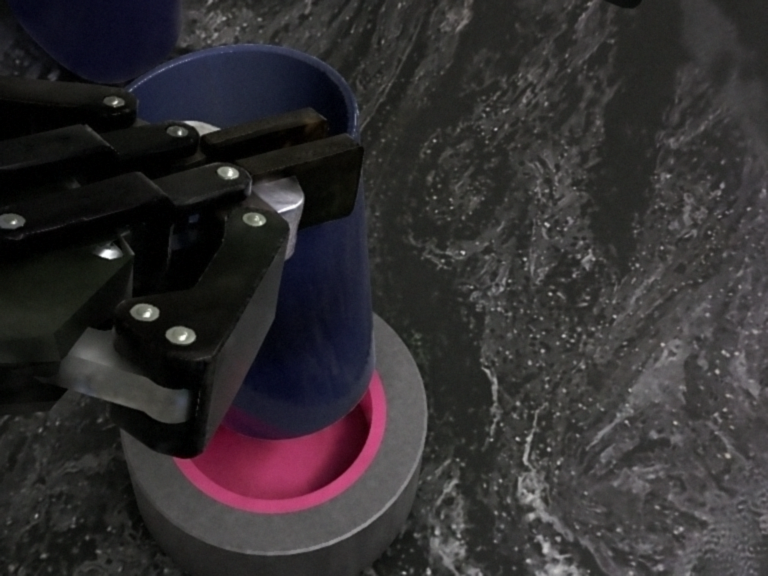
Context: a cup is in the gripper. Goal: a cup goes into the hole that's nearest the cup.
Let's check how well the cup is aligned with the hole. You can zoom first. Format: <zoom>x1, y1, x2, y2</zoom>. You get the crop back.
<zoom>120, 216, 480, 576</zoom>
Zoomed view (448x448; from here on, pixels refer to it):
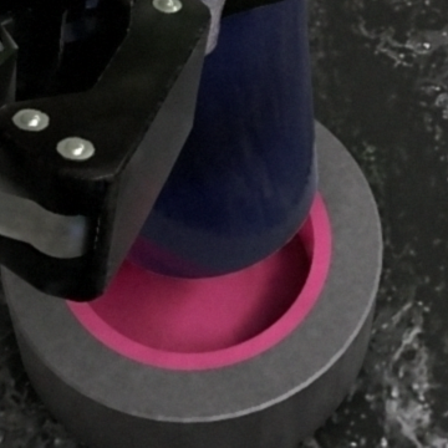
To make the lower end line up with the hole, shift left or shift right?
Left
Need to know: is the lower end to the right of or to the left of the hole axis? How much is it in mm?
Right, 4.6 mm
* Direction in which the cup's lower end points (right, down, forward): [0.12, 0.67, 0.73]
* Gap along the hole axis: 9.9 mm
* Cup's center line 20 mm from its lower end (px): x=195, y=143
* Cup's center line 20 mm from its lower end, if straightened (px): x=207, y=154
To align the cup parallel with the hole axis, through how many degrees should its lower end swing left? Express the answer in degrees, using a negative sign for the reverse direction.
9
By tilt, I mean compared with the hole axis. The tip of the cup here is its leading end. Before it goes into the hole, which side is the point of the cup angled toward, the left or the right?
It's angled toward the right.
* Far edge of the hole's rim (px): x=189, y=135
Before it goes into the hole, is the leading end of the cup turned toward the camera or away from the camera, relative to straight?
toward
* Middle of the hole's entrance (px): x=192, y=240
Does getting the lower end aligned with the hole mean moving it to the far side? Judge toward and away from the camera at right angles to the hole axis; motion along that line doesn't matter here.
No
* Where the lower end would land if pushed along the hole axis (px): x=208, y=209
